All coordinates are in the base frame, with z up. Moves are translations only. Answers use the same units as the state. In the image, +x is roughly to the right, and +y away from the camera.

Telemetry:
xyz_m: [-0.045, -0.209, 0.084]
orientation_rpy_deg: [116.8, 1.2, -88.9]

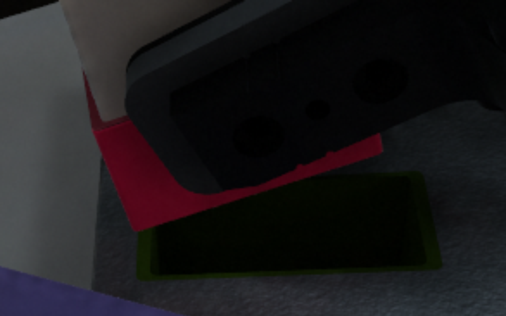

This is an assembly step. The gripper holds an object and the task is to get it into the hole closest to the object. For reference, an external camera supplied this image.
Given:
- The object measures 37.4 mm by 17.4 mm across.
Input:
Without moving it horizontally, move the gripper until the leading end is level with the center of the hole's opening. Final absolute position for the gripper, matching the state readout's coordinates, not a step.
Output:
[-0.045, -0.209, 0.070]
